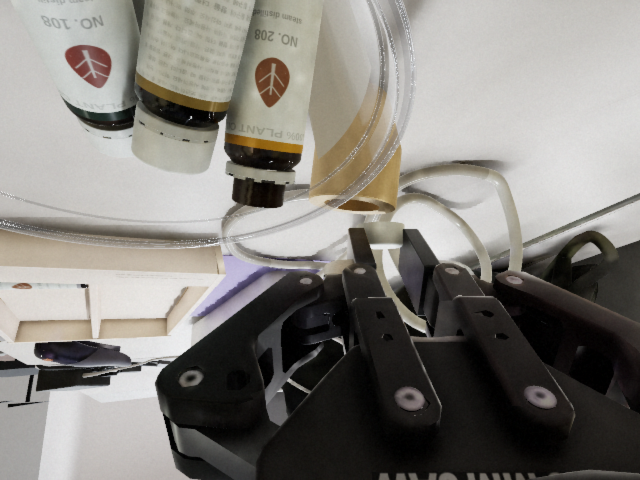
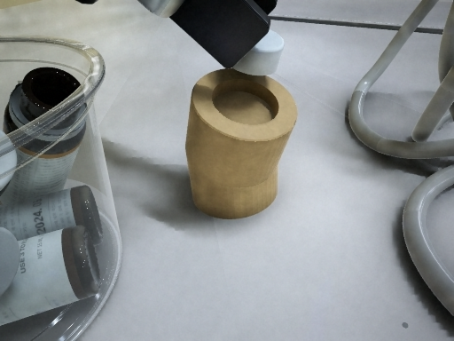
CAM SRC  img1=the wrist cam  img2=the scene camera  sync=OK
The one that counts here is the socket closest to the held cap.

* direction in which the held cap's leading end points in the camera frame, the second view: [-0.17, 0.71, 0.69]
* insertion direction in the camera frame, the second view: [-0.17, 0.62, 0.76]
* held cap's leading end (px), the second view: (250, 60)
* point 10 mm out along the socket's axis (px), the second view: (251, 79)
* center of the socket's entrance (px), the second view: (245, 100)

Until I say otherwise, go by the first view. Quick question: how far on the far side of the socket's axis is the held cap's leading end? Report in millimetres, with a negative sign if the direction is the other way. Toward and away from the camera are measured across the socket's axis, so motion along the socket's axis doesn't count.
0
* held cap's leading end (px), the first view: (380, 225)
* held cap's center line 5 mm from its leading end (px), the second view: (253, 48)
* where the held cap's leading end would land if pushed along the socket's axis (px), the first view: (382, 208)

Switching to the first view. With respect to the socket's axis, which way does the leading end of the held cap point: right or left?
left
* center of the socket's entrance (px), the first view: (351, 205)
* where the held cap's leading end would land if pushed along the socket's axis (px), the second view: (246, 78)
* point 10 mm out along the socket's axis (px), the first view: (349, 226)

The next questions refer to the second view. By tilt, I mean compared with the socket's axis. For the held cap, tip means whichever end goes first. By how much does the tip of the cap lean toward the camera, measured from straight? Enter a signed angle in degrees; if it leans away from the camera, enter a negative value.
6°
